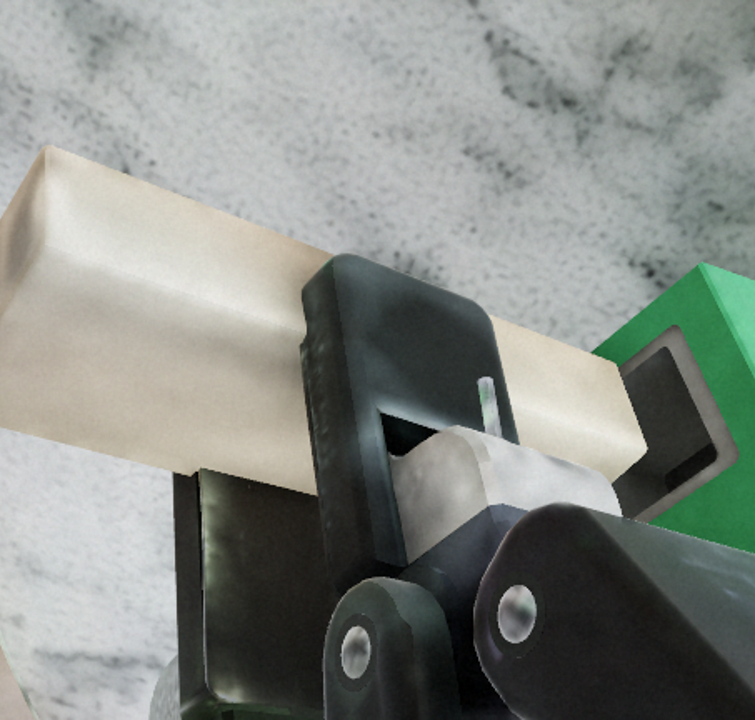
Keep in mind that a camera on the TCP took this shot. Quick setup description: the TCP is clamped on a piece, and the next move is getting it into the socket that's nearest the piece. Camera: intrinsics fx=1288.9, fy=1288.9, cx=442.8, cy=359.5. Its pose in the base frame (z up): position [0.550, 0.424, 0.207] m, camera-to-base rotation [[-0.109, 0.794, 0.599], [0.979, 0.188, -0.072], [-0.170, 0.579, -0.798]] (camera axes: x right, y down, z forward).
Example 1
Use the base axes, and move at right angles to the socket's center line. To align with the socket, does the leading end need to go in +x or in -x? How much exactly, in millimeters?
-x, 1.8 mm
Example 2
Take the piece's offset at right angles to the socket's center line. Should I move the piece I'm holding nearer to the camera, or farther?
I should move it nearer.
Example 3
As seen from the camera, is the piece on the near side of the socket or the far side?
far
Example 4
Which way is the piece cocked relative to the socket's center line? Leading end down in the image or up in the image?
Down
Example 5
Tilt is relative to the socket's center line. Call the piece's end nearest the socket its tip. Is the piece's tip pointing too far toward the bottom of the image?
Yes
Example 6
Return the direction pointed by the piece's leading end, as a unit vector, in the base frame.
[0.46, 0.79, -0.41]
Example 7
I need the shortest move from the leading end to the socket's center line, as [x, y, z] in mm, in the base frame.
[-1.8, 0.4, -0.9]
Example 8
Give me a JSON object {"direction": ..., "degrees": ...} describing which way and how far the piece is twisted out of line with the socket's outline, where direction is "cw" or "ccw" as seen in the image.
{"direction": "ccw", "degrees": 4}
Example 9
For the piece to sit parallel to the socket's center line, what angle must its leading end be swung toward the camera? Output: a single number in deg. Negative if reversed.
-9
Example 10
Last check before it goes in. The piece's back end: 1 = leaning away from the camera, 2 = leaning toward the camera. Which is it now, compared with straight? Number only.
1
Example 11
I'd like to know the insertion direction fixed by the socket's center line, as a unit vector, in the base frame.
[0.45, 0.69, -0.57]
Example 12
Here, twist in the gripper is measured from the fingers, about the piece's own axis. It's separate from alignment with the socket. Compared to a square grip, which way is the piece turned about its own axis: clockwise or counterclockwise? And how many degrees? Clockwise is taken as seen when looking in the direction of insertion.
Counterclockwise, 5°
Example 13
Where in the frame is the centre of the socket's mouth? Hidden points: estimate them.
(615, 456)
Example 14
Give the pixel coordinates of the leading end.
(570, 463)
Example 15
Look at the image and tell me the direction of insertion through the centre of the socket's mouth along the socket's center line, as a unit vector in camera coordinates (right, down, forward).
[0.72, 0.16, 0.67]
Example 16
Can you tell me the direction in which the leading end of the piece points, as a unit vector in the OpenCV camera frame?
[0.79, 0.28, 0.54]
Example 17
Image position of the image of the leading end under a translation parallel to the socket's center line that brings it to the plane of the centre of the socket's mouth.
(609, 470)
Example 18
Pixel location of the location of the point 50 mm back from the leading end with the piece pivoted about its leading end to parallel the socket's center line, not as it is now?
(247, 412)
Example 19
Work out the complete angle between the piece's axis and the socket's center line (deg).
11°
